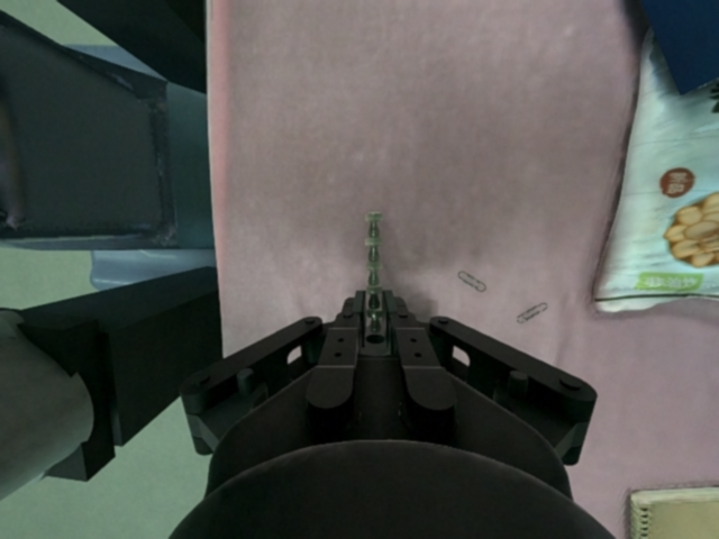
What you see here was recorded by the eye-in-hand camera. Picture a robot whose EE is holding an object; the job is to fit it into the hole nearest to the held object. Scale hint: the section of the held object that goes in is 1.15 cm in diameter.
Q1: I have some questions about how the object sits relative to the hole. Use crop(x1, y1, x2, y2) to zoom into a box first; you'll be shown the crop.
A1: crop(330, 260, 450, 380)
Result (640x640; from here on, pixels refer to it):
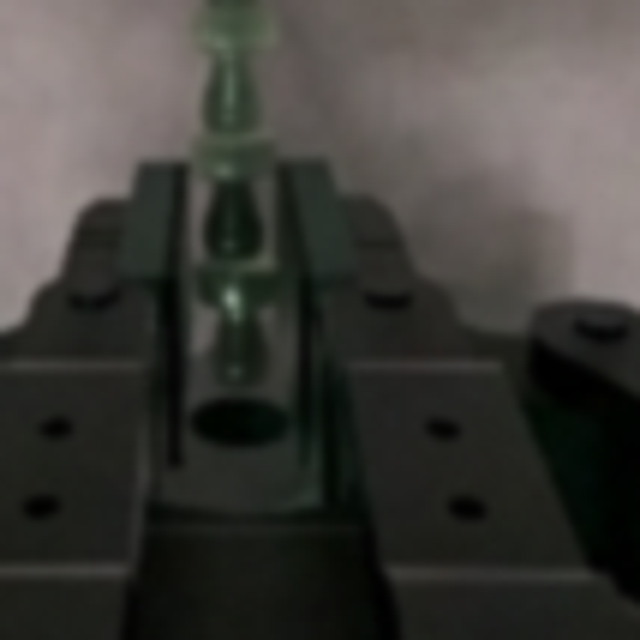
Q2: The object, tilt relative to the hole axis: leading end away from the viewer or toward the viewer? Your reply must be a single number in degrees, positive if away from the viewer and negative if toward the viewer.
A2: -7
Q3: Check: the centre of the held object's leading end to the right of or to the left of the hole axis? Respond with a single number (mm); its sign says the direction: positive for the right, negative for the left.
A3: 0
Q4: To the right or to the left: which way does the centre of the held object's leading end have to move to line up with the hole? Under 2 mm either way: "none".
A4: none
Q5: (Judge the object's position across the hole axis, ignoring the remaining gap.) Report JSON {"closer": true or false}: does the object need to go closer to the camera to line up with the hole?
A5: {"closer": true}
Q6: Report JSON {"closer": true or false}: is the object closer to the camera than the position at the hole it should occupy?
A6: {"closer": false}
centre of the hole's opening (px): (240, 421)
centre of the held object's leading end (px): (240, 384)
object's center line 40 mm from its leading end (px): (236, 75)
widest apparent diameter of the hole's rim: 105 px
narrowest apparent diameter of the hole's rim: 50 px
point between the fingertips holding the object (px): (233, 252)
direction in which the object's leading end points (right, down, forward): [0.02, 1.00, 0.06]
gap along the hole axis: 3 mm
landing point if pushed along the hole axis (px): (240, 407)
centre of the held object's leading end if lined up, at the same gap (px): (240, 398)
